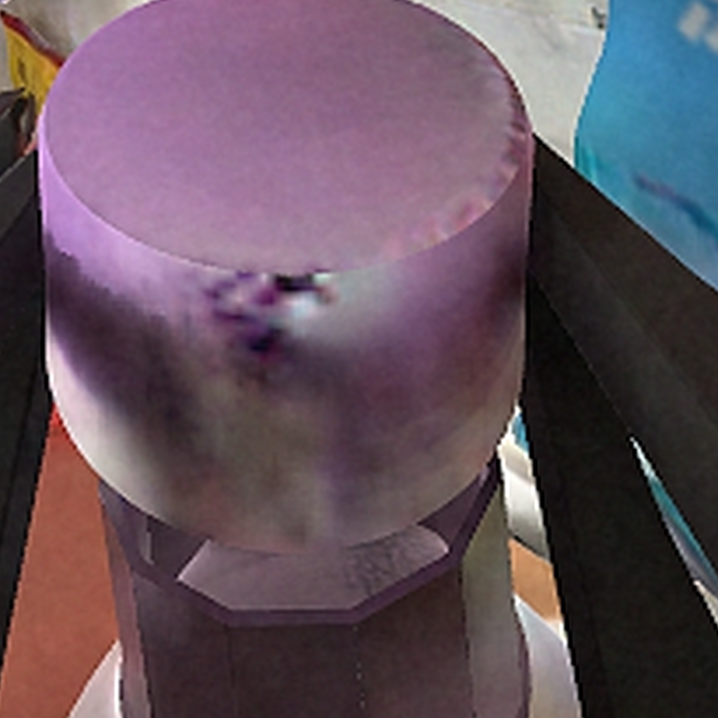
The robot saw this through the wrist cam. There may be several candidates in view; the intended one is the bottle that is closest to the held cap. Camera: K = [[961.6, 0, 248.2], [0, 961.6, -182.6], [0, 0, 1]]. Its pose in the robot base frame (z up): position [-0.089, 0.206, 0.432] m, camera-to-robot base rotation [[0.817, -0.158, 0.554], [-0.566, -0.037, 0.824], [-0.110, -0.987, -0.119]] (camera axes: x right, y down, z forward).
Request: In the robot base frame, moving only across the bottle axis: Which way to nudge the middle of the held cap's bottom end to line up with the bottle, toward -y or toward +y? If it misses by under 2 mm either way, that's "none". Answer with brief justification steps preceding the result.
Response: Move to the right ≈ 0.1 mm, along [0.84, -0.54, 0.00]
Move further from the camera ≈ 0.0 mm, along [0.54, 0.84, 0.00]
y: 0.1 × -0.54 + 0.0 × 0.84 = -0.1 mm
Answer: none
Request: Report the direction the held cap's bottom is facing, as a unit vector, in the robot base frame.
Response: [0.04, 0.23, -0.97]
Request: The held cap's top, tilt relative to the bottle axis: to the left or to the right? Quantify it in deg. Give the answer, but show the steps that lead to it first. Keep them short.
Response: Bottom at [282, 311]
20 mm back along its center line: [282, 155]
If it were straight, that would be at [262, 132]
The difference has a component of 17.5 px to the right
At about 9.93 px/mm, that's 17.5 / 9.93 = 1.8 mm
Its top leans asin(1.8 / 20) = 5° that way, so its bottom points to the left
Answer: 5° right
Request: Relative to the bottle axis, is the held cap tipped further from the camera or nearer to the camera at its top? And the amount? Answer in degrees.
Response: 13° nearer
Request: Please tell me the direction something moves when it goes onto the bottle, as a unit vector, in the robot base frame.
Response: [0.00, 0.00, -1.00]
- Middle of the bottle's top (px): [298, 439]
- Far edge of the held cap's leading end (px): [269, 157]
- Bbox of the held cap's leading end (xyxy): [46, 157, 523, 556]
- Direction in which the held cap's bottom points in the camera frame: [0.01, 0.94, 0.33]
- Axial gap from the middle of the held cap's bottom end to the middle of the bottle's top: 14.8 mm
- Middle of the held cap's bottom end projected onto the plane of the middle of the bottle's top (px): [297, 439]
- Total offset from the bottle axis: 0.1 mm
